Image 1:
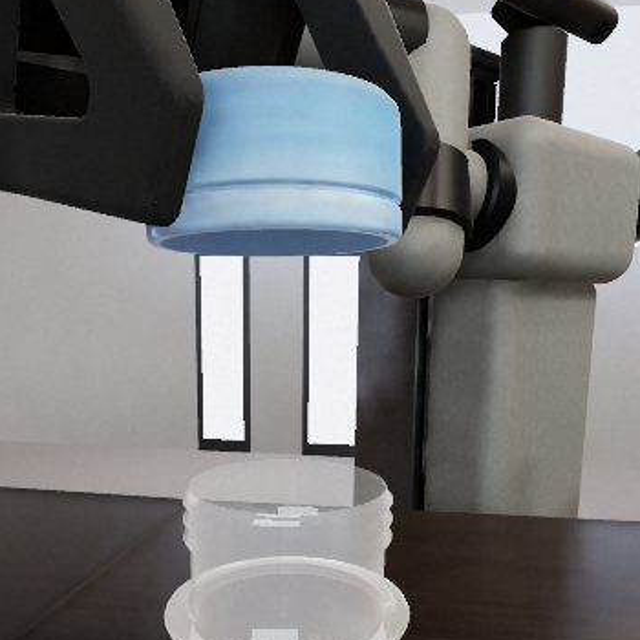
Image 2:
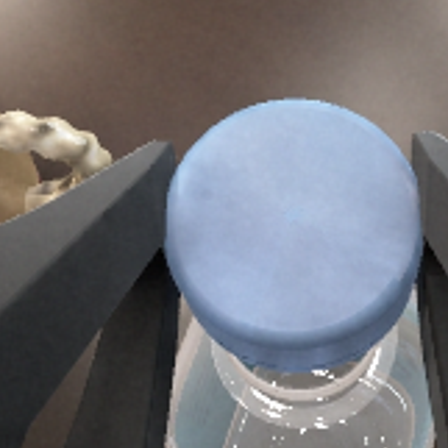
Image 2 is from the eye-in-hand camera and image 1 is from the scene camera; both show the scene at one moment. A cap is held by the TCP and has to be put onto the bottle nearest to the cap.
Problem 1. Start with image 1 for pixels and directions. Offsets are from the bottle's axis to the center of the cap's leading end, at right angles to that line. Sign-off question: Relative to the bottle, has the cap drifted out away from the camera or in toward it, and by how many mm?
Out away from the camera, 1 mm
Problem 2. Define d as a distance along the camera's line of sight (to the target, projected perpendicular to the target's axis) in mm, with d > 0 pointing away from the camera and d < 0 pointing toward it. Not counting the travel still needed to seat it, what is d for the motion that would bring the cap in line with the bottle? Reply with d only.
-1
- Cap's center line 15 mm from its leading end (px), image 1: [272, 116]
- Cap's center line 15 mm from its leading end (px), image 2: [292, 216]
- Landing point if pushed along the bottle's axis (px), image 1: [275, 484]
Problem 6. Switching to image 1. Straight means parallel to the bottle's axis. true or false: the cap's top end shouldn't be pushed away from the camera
true
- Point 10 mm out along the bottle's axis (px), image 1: [288, 411]
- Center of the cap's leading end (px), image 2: [297, 253]
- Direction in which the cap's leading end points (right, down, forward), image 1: [0.02, 0.99, 0.14]
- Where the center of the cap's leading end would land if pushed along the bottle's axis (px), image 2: [305, 317]
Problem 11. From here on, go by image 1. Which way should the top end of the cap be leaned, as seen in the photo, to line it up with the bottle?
Right
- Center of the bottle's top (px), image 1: [288, 487]
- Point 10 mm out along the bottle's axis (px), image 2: [297, 287]
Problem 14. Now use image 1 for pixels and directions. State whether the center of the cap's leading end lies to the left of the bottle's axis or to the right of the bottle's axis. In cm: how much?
Left, 0.2 cm
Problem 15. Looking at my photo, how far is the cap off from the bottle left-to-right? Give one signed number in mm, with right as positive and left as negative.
-2 mm
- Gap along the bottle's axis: 3.0 cm
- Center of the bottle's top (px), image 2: [300, 306]
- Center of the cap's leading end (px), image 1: [275, 244]
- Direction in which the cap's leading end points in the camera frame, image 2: [0.05, 0.39, 0.92]
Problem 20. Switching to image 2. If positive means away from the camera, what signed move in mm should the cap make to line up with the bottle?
+2 mm
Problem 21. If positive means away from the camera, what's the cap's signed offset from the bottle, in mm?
-2 mm
